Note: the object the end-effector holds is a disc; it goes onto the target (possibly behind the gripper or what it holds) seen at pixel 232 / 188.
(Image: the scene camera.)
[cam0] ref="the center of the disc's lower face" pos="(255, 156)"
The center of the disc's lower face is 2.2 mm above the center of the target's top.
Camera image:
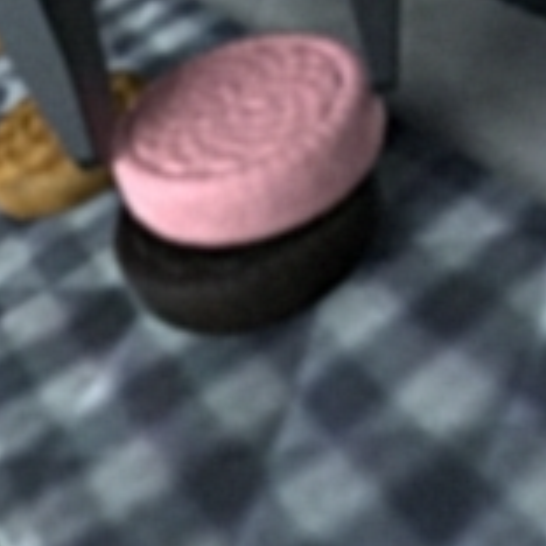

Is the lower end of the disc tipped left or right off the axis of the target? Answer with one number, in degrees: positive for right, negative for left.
-4
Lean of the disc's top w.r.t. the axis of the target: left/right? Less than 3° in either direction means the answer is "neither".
Right
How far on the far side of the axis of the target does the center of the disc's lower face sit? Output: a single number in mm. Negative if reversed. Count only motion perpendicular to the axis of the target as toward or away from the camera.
1.7
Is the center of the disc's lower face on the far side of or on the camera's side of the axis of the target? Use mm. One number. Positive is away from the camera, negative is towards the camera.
1.7
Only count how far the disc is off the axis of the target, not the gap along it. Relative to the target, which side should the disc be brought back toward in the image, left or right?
Left
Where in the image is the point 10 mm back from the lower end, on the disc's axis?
(235, 101)
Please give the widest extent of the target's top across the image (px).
272
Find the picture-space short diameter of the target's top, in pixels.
156
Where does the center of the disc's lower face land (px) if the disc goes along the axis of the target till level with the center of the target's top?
(261, 167)
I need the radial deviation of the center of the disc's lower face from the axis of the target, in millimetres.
5.4
